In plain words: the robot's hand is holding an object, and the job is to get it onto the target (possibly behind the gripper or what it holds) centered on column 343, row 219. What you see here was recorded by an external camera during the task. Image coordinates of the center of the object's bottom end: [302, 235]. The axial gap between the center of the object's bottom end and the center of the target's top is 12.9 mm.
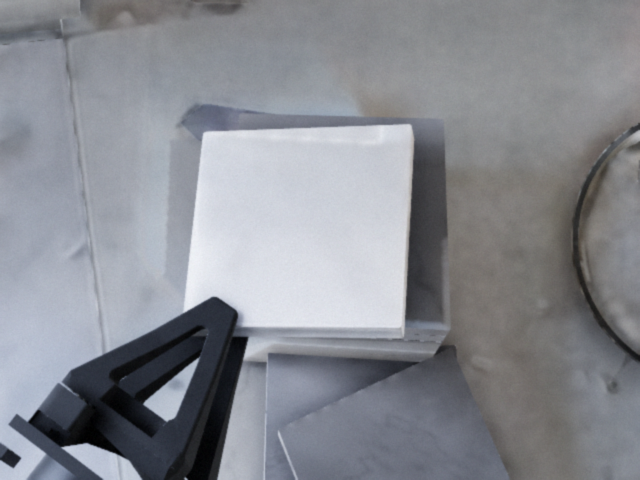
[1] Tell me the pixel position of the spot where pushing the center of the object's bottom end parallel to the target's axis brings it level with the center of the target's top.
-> [301, 242]

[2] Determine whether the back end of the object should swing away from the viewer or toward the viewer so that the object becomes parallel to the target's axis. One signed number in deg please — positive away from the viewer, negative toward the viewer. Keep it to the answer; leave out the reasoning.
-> -2.9

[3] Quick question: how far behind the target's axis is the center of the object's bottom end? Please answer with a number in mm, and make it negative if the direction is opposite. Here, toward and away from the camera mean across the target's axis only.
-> -14.9

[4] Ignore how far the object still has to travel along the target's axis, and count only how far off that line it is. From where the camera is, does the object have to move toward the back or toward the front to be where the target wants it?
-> back

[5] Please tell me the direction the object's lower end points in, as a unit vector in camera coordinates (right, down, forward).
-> [0.13, 0.33, 0.93]

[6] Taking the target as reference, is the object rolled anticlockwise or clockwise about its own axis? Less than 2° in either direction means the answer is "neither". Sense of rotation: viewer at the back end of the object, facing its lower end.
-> neither

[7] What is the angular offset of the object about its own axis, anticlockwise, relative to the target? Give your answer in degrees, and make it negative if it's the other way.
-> -1.5

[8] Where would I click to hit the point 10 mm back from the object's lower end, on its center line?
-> [299, 228]

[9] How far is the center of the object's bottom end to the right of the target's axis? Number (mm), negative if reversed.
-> -17.4

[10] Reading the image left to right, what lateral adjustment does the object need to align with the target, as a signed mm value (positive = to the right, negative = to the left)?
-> +17.4 mm

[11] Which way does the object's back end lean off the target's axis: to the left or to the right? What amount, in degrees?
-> 11.1° left

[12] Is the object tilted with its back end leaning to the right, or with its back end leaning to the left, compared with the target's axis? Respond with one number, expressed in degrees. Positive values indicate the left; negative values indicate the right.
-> 11.1
